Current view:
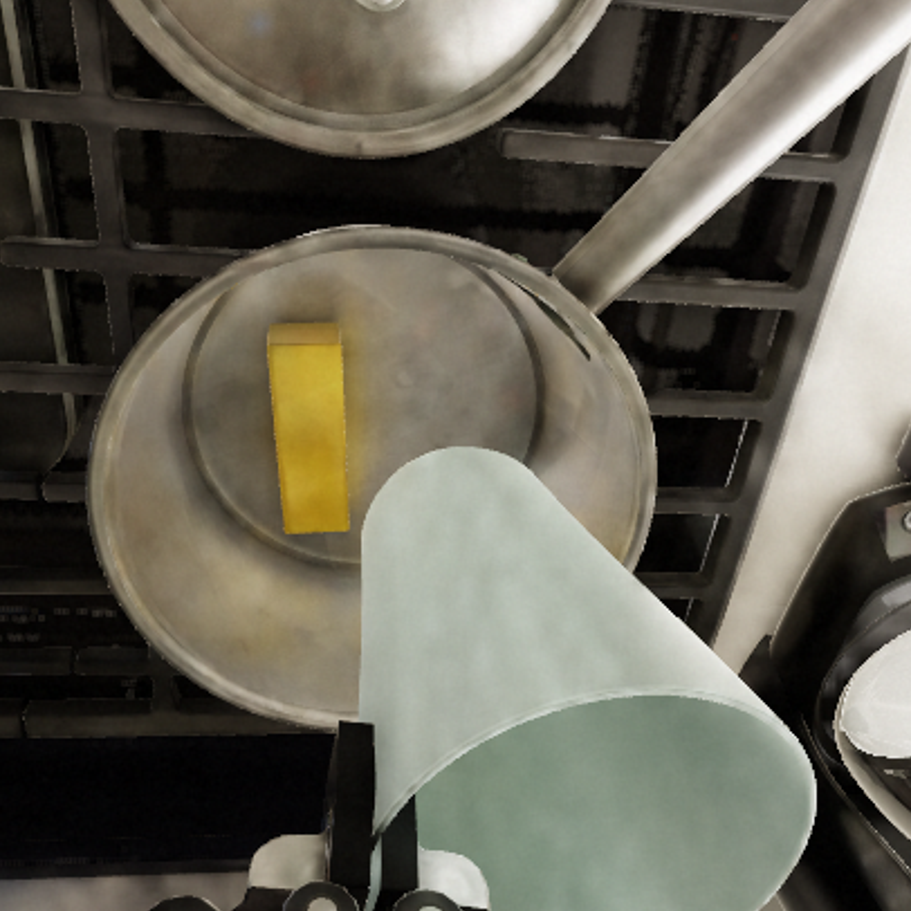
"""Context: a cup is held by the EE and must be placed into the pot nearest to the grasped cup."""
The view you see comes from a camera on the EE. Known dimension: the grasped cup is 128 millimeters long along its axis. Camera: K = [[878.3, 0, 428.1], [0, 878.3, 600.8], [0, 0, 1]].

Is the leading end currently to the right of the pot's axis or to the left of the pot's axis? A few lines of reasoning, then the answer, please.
Leading end at (455, 530), pot at (381, 526)
Gap along the axis ≈ 34.5 mm
Pushed straight in, it lands at (441, 478)
Its miss has a component of 67.6 px to the right
Scale that way ≈ 2.93 px/mm
Offset = 67.6 / 2.93 = 23.1 mm
Answer: Right

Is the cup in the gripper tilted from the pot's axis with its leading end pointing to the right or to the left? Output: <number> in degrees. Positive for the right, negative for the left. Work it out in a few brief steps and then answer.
Leading end at (455, 530)
50 mm back along its center line: (493, 626)
If it were straight, that would be at (480, 628)
The difference has a component of 12.8 px to the right
At about 3.87 px/mm, that's 12.8 / 3.87 = 3.3 mm
Its back end leans asin(3.3 / 50) = 4° that way, so its leading end points to the left
Answer: -4

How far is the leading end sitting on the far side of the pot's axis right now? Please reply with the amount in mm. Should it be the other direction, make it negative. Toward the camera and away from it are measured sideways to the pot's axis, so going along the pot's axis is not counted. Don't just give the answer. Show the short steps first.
Leading end at (455, 530), pot at (381, 526)
Gap along the axis ≈ 34.5 mm
Pushed straight in, it lands at (441, 478)
Its miss has a component of 35.5 px nearer to the camera
Scale that way ≈ 2.58 px/mm
Offset = 35.5 / 2.58 = 13.8 mm
Answer: -13.8

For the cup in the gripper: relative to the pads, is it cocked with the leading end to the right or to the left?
Left

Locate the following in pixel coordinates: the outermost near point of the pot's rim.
(322, 253)

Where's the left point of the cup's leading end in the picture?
(364, 550)

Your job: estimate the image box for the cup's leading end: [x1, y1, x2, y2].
[363, 444, 544, 605]

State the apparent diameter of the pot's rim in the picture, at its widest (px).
537 px

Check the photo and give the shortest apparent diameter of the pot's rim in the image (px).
470 px

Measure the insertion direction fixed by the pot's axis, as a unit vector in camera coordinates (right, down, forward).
[-0.11, -0.57, 0.81]

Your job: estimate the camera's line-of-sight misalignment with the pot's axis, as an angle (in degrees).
30°
